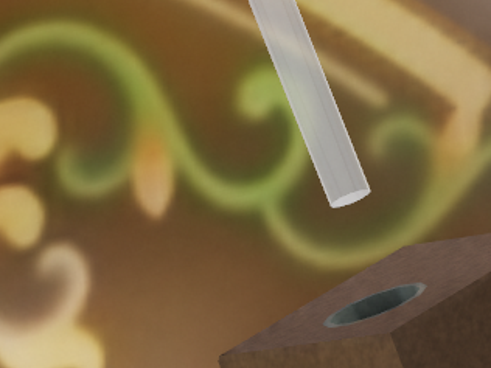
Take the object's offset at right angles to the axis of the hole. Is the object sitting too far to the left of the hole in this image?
No
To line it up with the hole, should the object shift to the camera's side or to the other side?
the other side
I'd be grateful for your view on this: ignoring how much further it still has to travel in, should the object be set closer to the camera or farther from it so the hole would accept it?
farther
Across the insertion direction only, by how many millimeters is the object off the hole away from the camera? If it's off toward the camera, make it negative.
-9.1 mm
